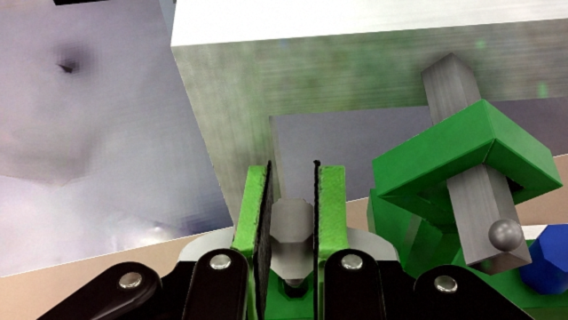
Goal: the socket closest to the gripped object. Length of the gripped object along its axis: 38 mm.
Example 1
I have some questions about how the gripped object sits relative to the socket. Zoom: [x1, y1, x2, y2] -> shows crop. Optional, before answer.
[260, 220, 360, 320]
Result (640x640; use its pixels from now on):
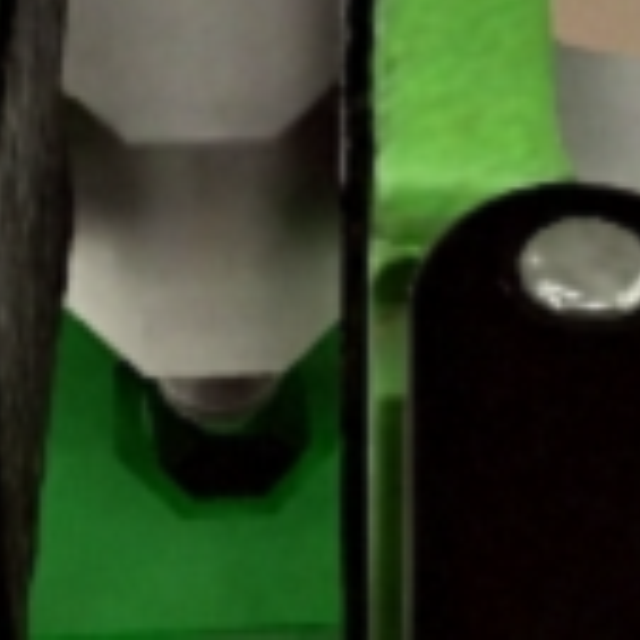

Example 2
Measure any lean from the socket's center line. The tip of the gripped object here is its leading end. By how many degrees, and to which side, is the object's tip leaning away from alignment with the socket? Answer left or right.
3 degrees, left

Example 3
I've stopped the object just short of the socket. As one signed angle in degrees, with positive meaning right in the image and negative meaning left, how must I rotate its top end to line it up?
-3°

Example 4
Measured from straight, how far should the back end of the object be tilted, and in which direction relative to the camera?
9°, toward the camera

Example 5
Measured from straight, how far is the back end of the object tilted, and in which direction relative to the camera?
9°, away from the camera

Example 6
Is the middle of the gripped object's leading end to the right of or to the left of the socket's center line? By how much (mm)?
0.1 mm left
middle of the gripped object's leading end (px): [221, 401]
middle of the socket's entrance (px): [224, 407]
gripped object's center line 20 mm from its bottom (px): [210, 203]
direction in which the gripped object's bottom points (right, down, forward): [0.04, 0.67, 0.74]
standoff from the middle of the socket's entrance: 0.8 mm
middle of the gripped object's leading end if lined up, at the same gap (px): [224, 402]
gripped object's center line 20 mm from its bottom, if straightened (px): [199, 262]
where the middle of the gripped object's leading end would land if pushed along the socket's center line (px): [222, 406]
